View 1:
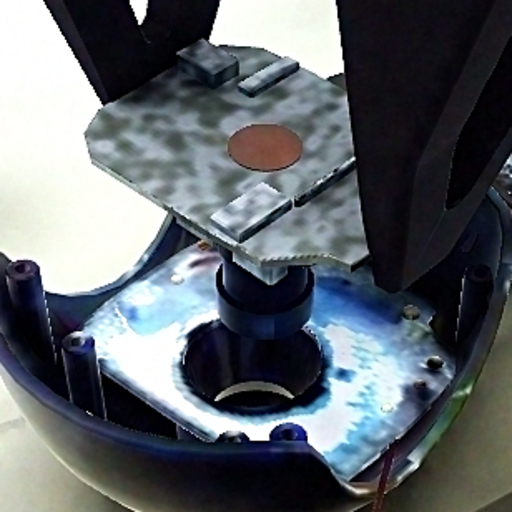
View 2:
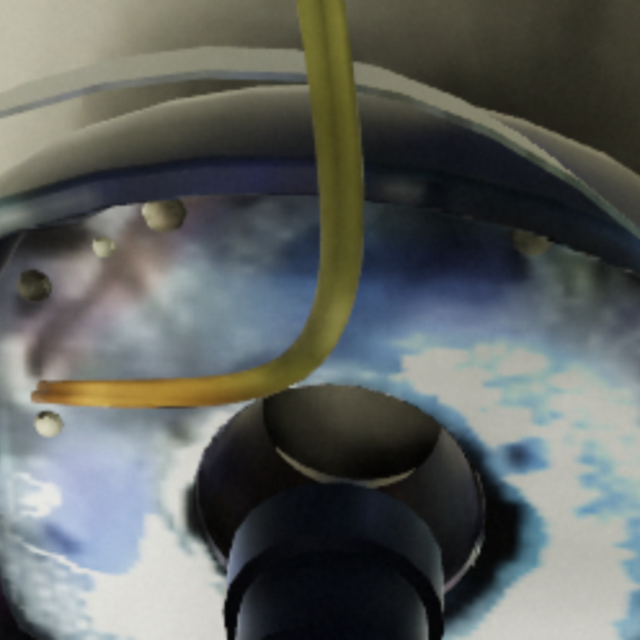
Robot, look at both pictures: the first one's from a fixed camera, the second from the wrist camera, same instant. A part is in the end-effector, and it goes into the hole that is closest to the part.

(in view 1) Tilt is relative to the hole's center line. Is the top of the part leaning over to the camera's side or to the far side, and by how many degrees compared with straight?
To the camera's side, 4 degrees.
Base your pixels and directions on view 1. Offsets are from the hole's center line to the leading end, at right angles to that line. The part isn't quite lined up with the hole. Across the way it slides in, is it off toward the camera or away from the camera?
away
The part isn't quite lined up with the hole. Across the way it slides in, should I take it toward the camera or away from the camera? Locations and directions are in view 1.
toward
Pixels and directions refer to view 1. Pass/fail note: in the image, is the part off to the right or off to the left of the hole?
Off to the right
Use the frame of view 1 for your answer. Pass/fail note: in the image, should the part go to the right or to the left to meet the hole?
To the left
